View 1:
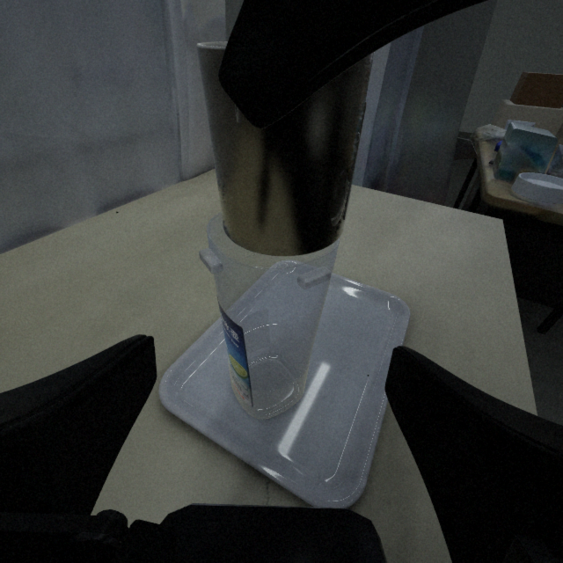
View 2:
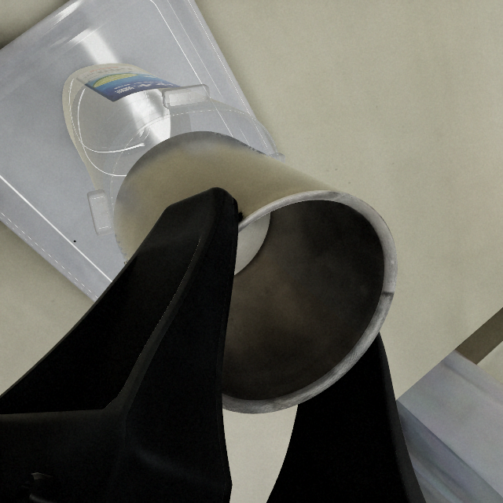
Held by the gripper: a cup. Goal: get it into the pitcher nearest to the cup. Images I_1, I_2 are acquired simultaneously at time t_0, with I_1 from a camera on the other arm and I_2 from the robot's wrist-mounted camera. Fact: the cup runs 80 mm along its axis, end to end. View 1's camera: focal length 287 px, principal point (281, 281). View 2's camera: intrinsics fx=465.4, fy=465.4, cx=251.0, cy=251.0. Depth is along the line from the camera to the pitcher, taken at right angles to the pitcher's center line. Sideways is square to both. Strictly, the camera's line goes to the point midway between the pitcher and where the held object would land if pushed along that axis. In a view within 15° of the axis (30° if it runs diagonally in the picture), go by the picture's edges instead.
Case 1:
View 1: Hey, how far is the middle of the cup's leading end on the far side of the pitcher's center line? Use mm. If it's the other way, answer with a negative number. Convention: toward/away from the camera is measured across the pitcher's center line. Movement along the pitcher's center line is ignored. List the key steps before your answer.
View 1: leading end at (283, 221), pitcher at (272, 228)
View 2: leading end at (198, 215), pitcher at (204, 198)
Let g be the gap along the axis, d the offset away from view 1's camera, and s the offset to the right in view 1
s ≈ 6.2 mm
In view 1 it looks 4.4 mm out along the axis: 0.88 g + 0.47 d - 0.01 s = 4.4
In view 2 it looks 3.0 mm out along the axis: 0.52 g + 0.81 d + 0.27 s = 3.0
Solving: g = 6.4 mm, d = -2.5 mm
Answer: -2.5
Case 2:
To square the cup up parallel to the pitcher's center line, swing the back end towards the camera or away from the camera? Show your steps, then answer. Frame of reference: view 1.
If it were straight, the cup would be seen about 63° from end-on
It's seen about 60° from end-on
Its back end leans 63 - 60 = 3° towards the camera, so its leading end points away from the camera
Answer: Away
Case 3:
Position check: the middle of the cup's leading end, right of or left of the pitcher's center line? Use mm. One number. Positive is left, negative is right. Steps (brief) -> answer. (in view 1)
Leading end at (283, 221), pitcher at (272, 228)
Gap along the axis ≈ 6.4 mm
Pushed straight in, it lands at (283, 231)
Its miss has a component of 10.3 px right
Scale that way ≈ 1.66 px/mm
Offset = 10.3 / 1.66 = 6.2 mm
Answer: -6.2
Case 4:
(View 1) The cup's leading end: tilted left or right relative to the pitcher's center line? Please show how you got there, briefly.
Leading end at (283, 221)
50 mm back along its center line: (284, 127)
If it were straight, that would be at (289, 126)
The difference has a component of 4.6 px left
At about 2.11 px/mm, that's 4.6 / 2.11 = 2.2 mm
Its back end leans asin(2.2 / 50) = 3° that way, so its leading end points right
Answer: Right
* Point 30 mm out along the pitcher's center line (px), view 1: (274, 179)
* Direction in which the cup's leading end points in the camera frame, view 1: [-0.01, 0.75, 0.66]
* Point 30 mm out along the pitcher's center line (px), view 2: (234, 227)
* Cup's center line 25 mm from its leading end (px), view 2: (221, 238)
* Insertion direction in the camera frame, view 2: [-0.46, -0.45, 0.77]
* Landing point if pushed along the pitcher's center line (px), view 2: (192, 209)
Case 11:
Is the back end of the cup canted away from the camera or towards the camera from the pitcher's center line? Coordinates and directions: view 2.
Towards
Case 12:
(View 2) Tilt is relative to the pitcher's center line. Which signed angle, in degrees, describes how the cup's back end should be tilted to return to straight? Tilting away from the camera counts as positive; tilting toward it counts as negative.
+4°
